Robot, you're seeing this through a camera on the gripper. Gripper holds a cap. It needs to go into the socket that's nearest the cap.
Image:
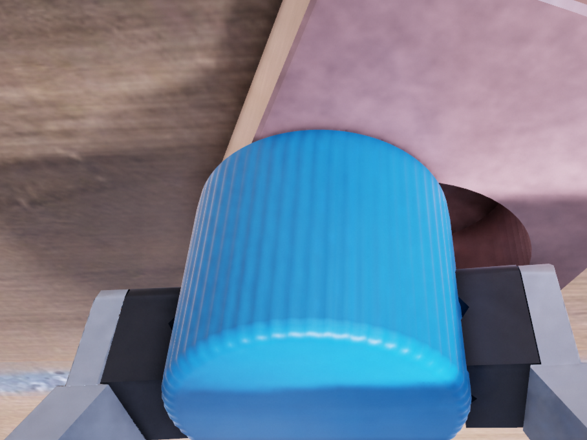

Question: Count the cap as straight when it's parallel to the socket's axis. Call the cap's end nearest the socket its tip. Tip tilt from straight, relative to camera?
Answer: 4° away from the camera.
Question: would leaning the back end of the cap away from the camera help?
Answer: yes
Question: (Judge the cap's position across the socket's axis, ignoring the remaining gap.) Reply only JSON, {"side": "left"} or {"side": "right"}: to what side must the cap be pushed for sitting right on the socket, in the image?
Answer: {"side": "right"}
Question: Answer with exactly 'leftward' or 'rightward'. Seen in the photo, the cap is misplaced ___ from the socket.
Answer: leftward
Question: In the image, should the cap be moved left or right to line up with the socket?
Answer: Right
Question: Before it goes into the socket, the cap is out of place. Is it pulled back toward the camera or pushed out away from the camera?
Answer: Pulled back
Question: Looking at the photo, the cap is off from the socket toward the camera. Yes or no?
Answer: Yes
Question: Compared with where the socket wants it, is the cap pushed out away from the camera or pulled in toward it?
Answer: Pulled in
